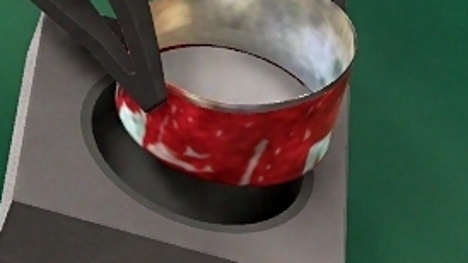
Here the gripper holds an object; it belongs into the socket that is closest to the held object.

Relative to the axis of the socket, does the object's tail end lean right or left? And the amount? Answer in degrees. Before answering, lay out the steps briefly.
Leading end at x=222, y=115
30 mm back along its center line: x=239, y=54
If it were straight, that would be at x=247, y=57
The difference has a component of 8.9 px left
At about 2.66 px/mm, that's 8.9 / 2.66 = 3.3 mm
Its tail end leans asin(3.3 / 30) = 6° that way, so its leading end points right
Final answer: left, 6°

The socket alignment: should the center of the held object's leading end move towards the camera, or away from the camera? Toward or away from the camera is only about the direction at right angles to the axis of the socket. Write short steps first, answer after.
Leading end at x=222, y=115, socket at x=198, y=145
Gap along the axis ≈ 6.6 mm
Pushed straight in, it lands at x=217, y=127
Its miss has a component of 24.0 px away from the camera
Scale that way ≈ 1.64 px/mm
Offset = 24.0 / 1.64 = 14.6 mm
Final answer: towards

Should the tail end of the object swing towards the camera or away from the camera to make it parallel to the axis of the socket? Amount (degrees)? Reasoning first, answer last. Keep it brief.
Leading end at x=222, y=115
30 mm back along its center line: x=239, y=54
If it were straight, that would be at x=247, y=57
The difference has a component of 0.0 px towards the camera
At about 1.61 px/mm, that's 0.0 / 1.61 = 0.0 mm
Its tail end leans asin(0.0 / 30) = 0° that way
Final answer: 0°

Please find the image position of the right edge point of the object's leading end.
x=328, y=149

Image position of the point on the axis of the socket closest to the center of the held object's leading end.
x=203, y=133

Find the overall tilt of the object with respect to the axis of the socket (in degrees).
6°
